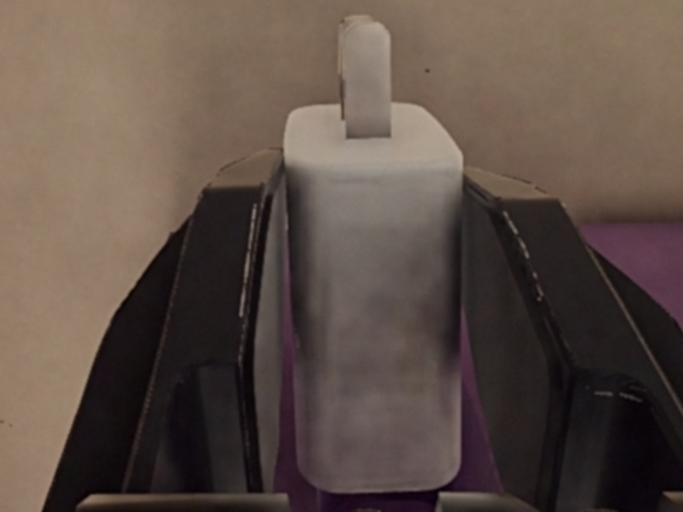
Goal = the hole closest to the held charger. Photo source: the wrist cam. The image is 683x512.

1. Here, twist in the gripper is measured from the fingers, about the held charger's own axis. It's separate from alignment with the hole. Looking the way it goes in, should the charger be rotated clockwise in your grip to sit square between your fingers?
Yes

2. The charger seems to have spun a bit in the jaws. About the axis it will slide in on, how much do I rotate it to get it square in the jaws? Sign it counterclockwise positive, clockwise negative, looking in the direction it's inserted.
-2°

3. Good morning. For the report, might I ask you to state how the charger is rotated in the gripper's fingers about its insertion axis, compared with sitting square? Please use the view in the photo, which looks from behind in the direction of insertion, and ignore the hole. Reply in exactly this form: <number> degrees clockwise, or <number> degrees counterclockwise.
2 degrees counterclockwise

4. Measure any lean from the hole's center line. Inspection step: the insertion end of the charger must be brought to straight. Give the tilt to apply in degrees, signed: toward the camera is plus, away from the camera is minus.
-4°

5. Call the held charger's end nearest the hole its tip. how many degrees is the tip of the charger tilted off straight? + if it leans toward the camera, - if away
+4°

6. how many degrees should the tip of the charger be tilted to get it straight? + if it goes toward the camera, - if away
-4°

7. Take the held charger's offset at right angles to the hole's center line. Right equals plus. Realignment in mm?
4.5 mm

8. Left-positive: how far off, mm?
4.5 mm
